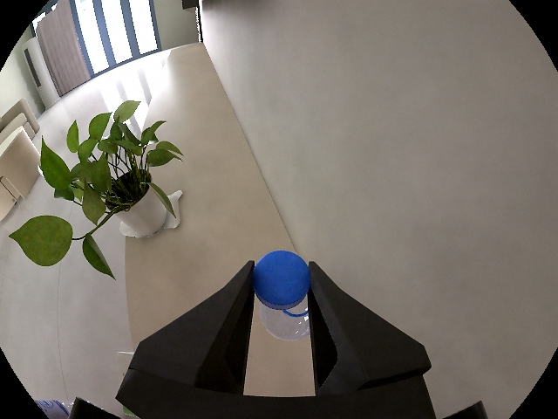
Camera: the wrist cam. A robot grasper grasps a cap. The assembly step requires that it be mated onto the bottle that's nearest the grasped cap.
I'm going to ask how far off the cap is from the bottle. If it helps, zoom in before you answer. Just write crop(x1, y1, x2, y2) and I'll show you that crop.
crop(200, 200, 330, 330)
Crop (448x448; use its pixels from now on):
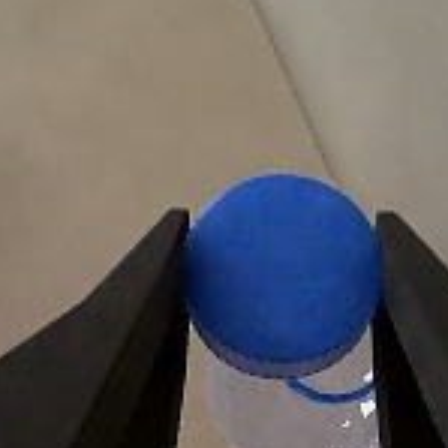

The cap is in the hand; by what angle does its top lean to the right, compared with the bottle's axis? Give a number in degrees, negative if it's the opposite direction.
-1

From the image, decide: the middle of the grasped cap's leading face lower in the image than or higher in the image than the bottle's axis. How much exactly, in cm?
Lower, 0.38 cm
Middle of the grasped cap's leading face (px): [280, 287]
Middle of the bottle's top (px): [340, 332]
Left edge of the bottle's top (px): [281, 332]
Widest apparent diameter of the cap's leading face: 191 px
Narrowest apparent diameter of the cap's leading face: 179 px
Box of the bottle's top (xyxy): [282, 278, 397, 387]
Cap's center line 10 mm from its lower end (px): [282, 268]
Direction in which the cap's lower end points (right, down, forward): [-0.01, 0.58, 0.82]
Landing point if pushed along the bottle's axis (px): [272, 349]
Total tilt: 1°
